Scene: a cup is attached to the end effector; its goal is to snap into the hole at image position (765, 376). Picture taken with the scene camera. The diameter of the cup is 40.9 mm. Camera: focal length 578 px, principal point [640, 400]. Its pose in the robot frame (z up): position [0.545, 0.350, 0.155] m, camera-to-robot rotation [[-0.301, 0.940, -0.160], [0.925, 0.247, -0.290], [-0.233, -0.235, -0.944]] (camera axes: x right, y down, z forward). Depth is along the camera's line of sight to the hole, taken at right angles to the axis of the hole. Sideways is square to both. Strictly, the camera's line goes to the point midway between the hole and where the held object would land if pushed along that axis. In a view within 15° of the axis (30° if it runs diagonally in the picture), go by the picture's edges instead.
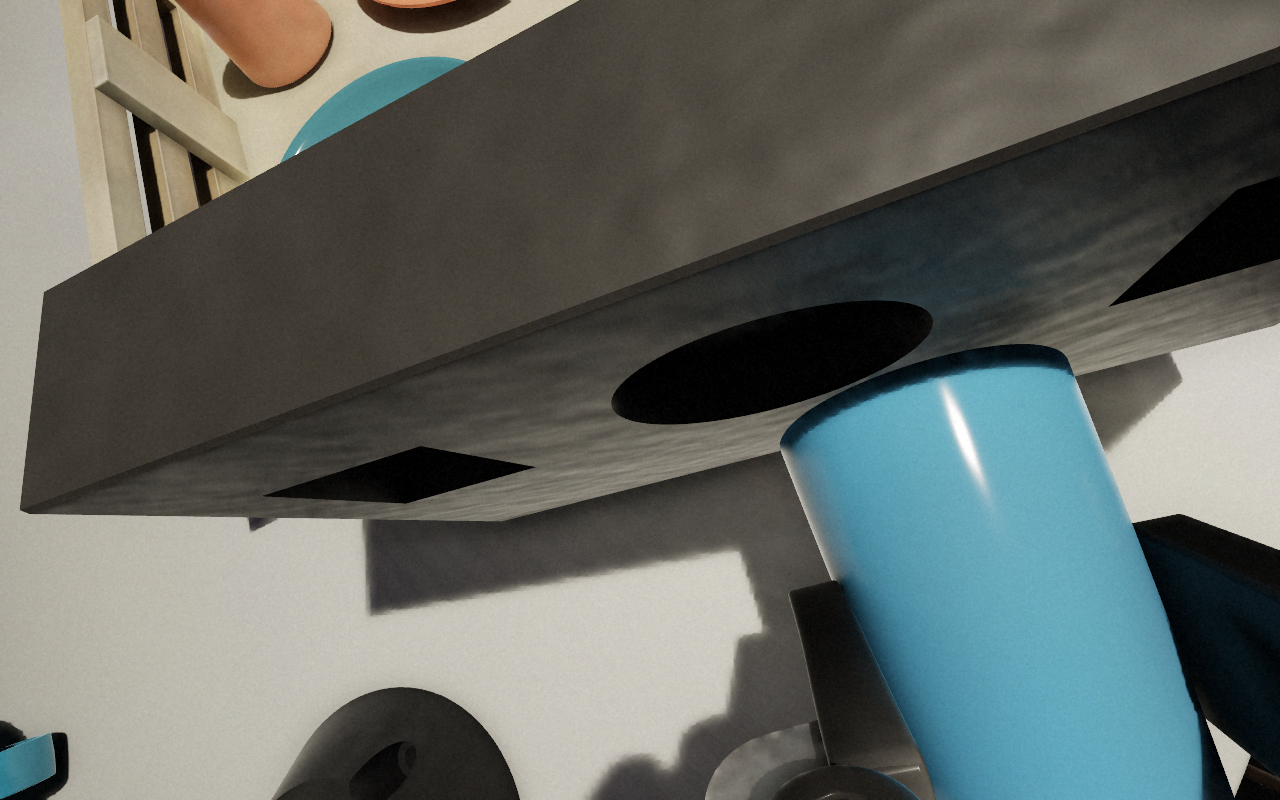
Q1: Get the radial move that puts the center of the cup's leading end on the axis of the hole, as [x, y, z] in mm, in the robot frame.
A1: [10.0, -17.8, 17.6]
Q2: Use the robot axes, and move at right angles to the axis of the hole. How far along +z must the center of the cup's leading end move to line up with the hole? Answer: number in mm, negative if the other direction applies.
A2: 18
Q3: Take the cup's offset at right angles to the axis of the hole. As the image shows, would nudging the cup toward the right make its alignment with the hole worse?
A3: Yes
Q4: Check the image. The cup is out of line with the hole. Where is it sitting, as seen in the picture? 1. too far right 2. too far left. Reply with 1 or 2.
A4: 1
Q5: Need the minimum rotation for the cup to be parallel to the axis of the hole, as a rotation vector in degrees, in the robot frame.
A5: [-4, 7, 0]
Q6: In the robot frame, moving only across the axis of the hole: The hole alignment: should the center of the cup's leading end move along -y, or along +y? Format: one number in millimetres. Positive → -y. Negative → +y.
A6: 18
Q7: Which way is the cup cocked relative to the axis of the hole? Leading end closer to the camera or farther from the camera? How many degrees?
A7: Farther, 7 deg
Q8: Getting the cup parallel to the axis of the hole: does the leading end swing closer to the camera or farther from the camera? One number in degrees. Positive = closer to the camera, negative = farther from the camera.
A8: 7
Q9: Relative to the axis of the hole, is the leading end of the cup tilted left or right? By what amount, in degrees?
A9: Left, 2 deg
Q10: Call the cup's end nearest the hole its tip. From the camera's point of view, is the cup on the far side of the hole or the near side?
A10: The far side
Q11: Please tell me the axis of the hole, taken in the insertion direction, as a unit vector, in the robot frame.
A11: [-0.87, -0.49, 0.00]
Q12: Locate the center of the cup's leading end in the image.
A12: [911, 411]
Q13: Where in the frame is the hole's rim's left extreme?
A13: [625, 418]
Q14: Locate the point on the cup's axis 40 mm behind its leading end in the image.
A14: [1026, 702]
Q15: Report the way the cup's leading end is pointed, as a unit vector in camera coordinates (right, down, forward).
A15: [-0.17, -0.90, 0.41]
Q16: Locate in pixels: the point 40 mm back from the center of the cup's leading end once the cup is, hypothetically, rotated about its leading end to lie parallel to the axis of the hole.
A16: [1009, 695]
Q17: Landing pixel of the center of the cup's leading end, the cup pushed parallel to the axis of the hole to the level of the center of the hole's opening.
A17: [898, 373]
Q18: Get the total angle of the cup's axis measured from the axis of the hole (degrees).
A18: 8 deg
